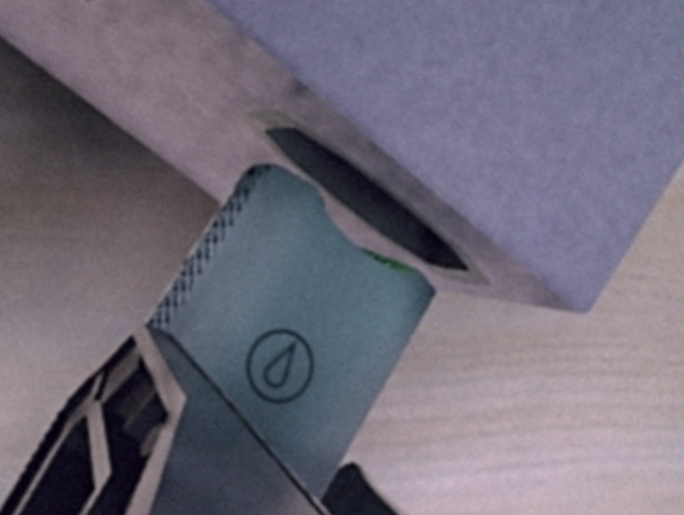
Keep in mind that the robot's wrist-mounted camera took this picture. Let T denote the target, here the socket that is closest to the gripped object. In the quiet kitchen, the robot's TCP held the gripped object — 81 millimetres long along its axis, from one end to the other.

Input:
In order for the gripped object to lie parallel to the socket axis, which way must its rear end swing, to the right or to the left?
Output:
Left
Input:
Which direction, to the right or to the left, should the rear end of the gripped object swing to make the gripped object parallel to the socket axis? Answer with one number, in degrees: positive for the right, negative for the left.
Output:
-2
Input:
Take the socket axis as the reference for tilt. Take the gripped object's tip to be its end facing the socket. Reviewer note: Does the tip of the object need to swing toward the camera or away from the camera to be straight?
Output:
The tip needs to swing 5° toward the camera.
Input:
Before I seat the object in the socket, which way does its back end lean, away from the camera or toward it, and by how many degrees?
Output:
Toward the camera, by 5 degrees.
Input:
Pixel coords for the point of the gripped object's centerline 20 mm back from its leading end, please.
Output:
(244, 390)
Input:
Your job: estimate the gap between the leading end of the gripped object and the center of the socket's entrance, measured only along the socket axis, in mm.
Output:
3.8 mm
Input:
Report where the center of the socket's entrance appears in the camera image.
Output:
(367, 201)
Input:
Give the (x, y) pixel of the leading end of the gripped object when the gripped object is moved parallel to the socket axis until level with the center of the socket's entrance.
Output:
(360, 201)
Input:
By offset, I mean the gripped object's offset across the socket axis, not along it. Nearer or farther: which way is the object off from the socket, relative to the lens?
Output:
Farther
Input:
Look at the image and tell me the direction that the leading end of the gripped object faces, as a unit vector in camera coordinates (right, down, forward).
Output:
[0.52, -0.84, 0.18]
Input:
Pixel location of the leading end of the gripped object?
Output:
(341, 231)
